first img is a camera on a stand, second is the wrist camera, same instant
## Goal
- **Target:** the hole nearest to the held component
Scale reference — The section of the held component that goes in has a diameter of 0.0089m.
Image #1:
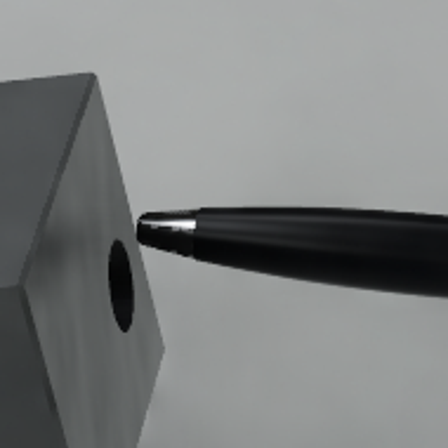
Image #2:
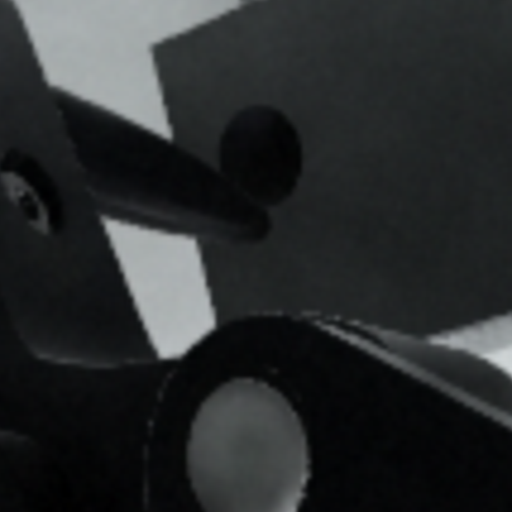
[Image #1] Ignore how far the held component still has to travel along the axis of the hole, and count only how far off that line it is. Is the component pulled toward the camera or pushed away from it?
pulled
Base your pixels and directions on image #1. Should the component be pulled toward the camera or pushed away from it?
pushed
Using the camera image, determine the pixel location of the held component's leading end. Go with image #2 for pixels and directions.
(258, 224)
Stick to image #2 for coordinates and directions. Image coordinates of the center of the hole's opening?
(259, 156)
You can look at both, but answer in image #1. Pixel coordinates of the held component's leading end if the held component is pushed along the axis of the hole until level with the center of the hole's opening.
(108, 231)
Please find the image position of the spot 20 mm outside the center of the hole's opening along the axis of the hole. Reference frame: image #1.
(298, 269)
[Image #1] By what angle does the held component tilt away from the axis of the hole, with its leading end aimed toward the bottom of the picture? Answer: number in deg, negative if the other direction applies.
-11
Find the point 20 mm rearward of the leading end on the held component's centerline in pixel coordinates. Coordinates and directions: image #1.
(317, 245)
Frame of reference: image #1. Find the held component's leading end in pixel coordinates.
(138, 228)
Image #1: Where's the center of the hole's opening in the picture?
(121, 285)
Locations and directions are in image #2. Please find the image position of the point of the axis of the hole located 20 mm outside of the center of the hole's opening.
(148, 147)
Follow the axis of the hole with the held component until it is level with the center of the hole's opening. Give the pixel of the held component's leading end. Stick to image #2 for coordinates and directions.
(276, 225)
